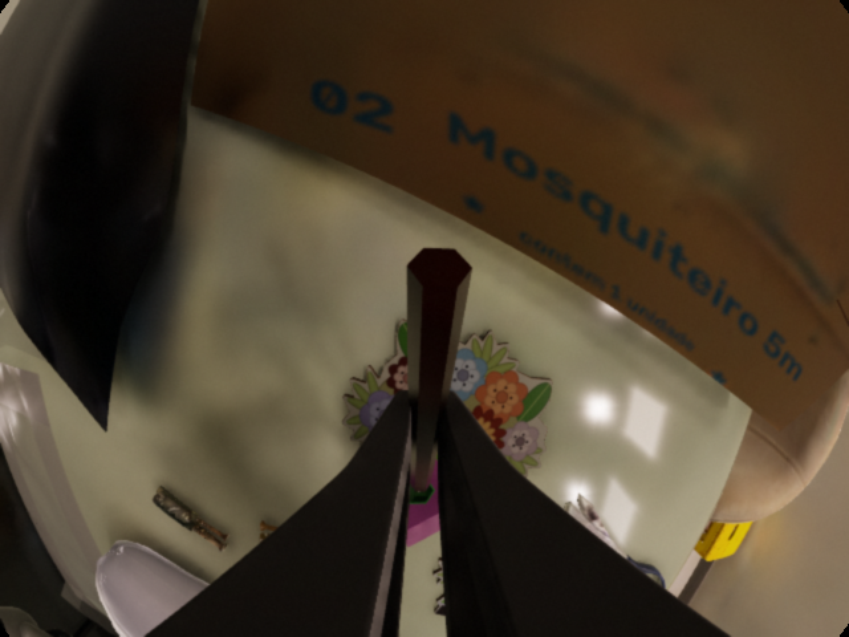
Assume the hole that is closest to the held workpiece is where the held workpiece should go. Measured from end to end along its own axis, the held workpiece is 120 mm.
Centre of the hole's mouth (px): [418, 490]
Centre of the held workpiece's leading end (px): [419, 490]
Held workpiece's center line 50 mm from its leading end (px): [422, 455]
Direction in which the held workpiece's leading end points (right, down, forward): [-0.03, 0.63, 0.78]
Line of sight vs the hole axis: 20 deg
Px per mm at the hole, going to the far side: 2.2
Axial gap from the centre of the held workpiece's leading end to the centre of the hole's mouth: 1.0 mm
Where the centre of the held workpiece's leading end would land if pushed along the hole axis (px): [419, 491]
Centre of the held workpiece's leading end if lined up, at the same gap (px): [418, 490]

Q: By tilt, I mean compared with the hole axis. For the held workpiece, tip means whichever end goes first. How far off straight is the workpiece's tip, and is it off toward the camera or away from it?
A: 9°, away from the camera

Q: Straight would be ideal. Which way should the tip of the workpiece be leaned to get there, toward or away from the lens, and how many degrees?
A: Toward the lens, 9°
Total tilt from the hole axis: 9 deg
